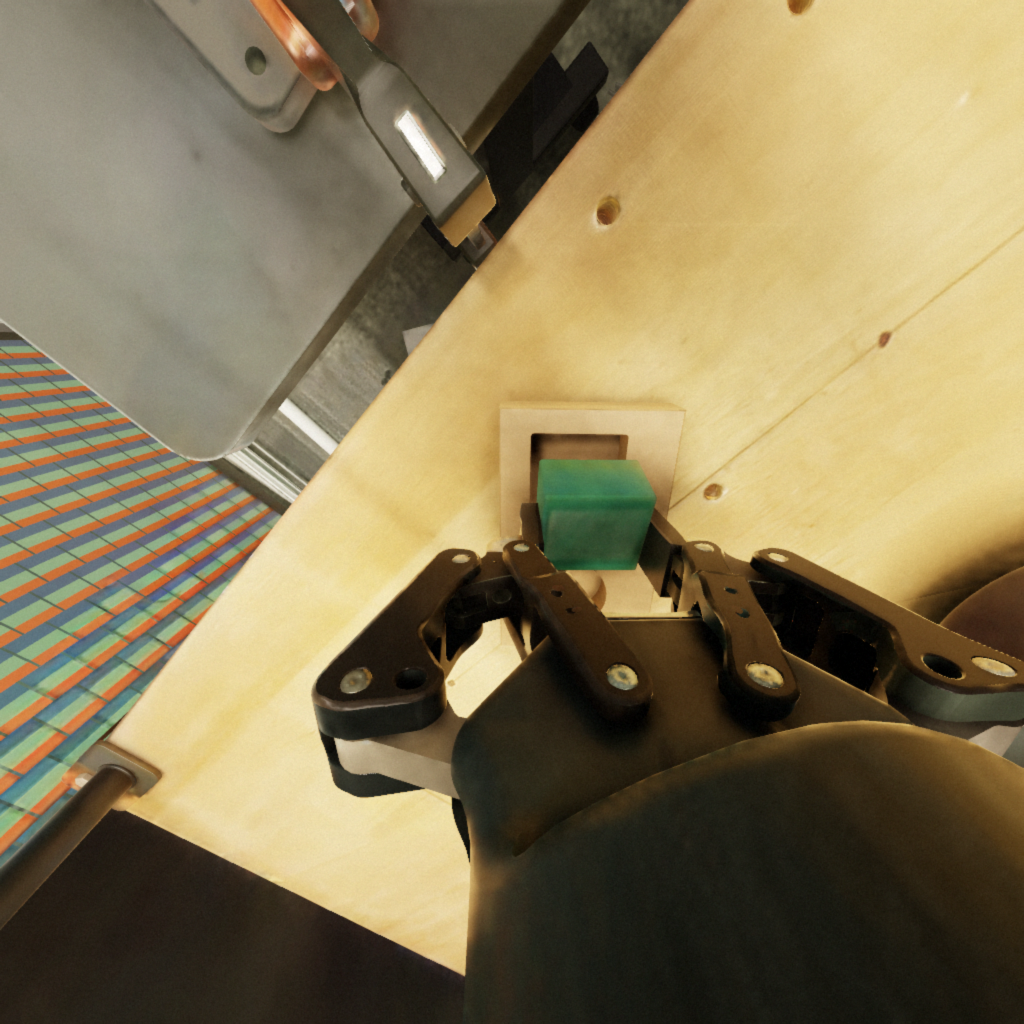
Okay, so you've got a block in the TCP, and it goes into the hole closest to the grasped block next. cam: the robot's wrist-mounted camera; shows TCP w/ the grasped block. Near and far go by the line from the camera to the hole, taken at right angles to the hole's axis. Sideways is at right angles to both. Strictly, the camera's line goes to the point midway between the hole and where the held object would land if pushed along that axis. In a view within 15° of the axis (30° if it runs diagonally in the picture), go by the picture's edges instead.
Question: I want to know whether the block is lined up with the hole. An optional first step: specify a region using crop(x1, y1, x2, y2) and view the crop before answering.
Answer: crop(470, 370, 670, 570)
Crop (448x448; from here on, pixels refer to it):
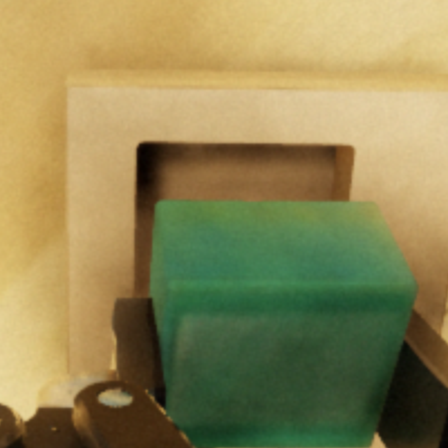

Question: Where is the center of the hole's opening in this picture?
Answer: [238, 241]

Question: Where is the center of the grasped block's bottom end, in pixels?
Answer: [252, 282]

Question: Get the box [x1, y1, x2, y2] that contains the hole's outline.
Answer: [131, 141, 356, 332]

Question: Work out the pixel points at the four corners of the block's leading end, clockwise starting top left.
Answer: [154, 196], [377, 197], [337, 356], [143, 357]

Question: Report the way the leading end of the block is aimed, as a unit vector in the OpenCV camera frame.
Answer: [-0.02, -0.62, 0.79]

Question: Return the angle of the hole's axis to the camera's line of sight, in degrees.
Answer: 20

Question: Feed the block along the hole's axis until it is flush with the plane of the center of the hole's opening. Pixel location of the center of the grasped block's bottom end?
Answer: [246, 262]

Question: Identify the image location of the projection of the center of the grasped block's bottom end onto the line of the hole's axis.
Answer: [244, 260]

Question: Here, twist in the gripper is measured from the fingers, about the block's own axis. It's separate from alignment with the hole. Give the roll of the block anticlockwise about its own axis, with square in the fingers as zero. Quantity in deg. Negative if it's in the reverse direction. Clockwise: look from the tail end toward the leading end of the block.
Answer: -1

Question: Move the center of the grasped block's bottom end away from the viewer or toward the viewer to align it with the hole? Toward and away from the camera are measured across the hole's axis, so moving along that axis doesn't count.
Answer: toward

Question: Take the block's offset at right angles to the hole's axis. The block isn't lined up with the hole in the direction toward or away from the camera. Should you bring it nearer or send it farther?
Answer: Nearer

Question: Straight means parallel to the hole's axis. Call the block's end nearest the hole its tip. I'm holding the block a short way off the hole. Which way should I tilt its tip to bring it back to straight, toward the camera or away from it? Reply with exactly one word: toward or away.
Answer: away

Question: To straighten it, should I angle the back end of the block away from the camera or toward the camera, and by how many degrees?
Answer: Toward the camera, 15 degrees
